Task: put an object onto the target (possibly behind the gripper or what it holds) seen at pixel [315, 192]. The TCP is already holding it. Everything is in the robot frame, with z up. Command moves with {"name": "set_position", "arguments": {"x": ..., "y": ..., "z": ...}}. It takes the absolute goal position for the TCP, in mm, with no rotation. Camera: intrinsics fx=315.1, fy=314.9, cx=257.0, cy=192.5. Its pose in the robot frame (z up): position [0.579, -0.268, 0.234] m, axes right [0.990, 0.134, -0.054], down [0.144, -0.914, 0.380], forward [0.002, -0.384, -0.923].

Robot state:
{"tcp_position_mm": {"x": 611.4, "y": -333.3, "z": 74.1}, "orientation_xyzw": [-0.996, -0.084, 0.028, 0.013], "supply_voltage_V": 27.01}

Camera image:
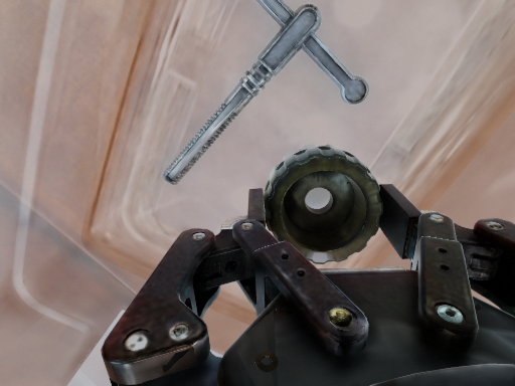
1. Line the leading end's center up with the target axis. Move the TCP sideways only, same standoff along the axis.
{"name": "set_position", "arguments": {"x": 611.2, "y": -333.5, "z": 74.1}}
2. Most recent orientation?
[-0.996, -0.084, 0.028, 0.013]
